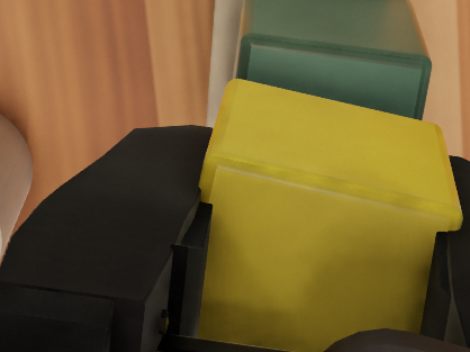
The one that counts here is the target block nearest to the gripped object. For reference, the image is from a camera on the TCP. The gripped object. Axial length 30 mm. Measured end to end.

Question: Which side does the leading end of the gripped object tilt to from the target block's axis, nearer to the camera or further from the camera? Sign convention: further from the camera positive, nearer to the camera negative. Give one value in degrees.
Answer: 5
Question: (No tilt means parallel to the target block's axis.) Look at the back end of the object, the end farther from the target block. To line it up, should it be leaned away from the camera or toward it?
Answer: Away
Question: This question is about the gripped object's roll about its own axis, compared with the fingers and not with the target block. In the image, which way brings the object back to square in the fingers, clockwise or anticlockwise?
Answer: anticlockwise
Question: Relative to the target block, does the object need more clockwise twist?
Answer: No.
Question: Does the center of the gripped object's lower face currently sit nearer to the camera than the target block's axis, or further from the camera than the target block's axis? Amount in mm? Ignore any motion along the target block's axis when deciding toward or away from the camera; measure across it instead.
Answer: nearer, 0.3 mm
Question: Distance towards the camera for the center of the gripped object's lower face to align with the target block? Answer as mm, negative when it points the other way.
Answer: -0.3
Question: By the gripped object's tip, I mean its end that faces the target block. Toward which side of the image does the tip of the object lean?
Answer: Right
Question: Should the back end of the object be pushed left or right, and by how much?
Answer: Right, 2°
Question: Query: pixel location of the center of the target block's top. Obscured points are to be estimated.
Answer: x=323, y=138
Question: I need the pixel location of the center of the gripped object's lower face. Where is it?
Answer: x=312, y=196
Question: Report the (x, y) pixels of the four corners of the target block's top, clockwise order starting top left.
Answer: x=241, y=34, x=435, y=60, x=402, y=236, x=216, y=213
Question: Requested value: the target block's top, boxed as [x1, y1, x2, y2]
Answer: [216, 34, 435, 236]
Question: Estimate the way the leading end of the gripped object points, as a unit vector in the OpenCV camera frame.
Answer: [0.06, -0.22, 0.97]
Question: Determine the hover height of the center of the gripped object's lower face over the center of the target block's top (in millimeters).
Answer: 19.7 mm
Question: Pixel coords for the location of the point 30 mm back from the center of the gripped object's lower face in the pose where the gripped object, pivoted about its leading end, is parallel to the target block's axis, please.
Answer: x=319, y=317
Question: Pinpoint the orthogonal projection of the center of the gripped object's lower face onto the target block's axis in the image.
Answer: x=329, y=197
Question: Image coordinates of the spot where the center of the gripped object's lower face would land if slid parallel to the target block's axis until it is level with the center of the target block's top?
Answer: x=309, y=137
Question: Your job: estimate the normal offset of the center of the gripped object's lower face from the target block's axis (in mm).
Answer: 2.2 mm
